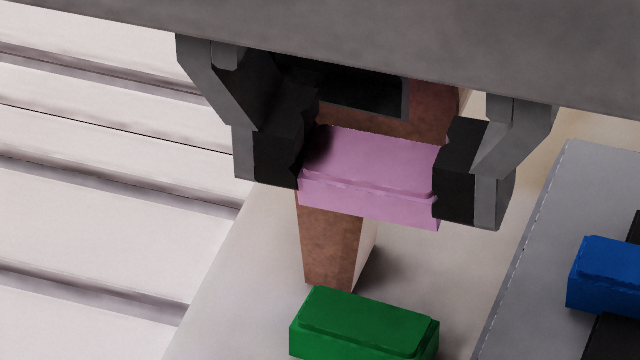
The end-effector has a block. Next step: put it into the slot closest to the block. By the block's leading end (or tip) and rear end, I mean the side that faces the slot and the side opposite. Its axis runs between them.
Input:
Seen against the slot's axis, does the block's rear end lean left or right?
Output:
Right
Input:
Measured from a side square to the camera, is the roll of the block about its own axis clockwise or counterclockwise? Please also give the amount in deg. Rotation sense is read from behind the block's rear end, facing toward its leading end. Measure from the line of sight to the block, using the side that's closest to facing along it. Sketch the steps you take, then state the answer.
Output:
Across its leading end, its midline runs from (317, 133) to (455, 160)
Square to the camera, that would run from (318, 122) to (453, 171)
So it's rolled about 16° counterclockwise
Answer: Counterclockwise, 16 degrees
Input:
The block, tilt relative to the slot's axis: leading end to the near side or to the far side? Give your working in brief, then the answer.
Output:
If it were straight, the block would be seen about 43° from end-on
It's seen about 54° from end-on
Its rear end leans 54 - 43 = 11° to the far side, so its leading end points to the near side
Answer: Near side
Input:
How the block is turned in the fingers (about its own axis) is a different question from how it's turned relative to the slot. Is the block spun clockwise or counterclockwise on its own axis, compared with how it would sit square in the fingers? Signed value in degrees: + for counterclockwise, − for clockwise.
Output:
+1
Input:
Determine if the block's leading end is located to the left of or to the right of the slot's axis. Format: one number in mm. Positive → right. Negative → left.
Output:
+17.7
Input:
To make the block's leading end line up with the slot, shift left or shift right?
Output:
Left
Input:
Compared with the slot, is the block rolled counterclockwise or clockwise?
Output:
Counterclockwise
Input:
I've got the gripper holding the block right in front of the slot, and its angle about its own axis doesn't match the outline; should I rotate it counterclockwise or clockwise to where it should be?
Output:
Rotate it 2° clockwise.
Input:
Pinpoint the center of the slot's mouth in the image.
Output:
(331, 80)
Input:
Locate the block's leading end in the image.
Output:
(386, 146)
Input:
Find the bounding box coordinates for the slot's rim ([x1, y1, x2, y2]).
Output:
[261, 42, 402, 118]
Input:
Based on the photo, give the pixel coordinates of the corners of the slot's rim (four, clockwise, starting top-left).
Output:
(261, 42), (402, 74), (400, 118), (261, 87)
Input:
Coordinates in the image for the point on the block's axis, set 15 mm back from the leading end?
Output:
(366, 199)
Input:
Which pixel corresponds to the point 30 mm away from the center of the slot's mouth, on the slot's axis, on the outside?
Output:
(287, 163)
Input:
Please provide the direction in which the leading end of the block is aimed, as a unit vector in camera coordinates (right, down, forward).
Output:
[0.29, -0.77, 0.57]
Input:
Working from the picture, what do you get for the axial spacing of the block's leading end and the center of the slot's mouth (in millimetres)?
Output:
11.5 mm
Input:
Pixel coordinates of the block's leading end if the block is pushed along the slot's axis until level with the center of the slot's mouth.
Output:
(401, 115)
